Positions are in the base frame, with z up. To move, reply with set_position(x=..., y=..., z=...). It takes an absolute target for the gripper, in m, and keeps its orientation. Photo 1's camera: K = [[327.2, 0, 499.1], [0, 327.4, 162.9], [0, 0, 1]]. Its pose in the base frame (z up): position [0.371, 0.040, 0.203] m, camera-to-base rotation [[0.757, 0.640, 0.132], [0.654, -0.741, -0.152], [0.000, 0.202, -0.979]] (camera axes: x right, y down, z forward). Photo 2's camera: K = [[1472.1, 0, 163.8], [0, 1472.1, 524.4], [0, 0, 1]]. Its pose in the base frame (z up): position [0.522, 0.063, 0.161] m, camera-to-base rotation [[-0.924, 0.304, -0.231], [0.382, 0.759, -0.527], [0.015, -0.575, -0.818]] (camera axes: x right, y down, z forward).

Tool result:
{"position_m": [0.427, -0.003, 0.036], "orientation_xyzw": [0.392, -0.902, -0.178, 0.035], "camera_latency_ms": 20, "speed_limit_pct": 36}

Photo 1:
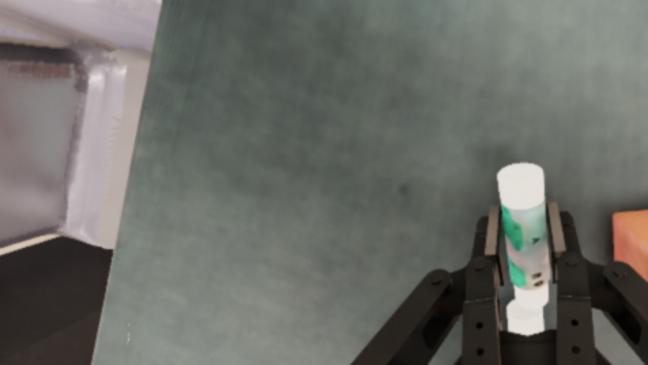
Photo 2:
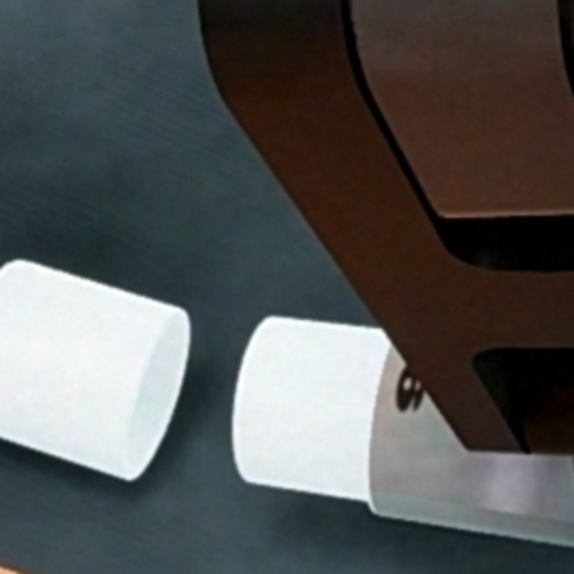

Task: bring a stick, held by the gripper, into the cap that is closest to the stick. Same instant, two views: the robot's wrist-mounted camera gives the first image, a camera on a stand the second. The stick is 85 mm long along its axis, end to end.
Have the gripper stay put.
set_position(x=0.427, y=-0.003, z=0.036)
